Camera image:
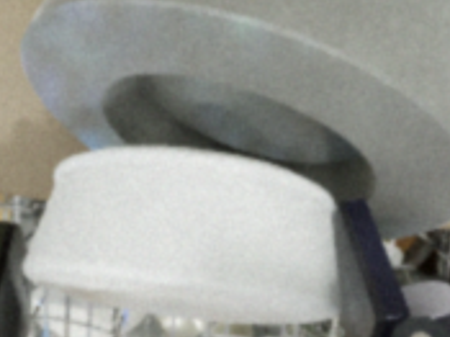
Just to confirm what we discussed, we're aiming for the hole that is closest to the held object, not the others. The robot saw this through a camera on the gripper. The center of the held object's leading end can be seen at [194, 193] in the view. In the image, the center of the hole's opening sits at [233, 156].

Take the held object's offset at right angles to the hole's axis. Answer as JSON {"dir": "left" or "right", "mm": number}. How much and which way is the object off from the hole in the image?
{"dir": "left", "mm": 6}
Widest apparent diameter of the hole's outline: 289 px
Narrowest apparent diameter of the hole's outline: 109 px
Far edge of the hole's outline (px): [216, 194]
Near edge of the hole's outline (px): [260, 94]
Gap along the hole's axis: 13 mm
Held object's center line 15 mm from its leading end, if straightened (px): [172, 248]
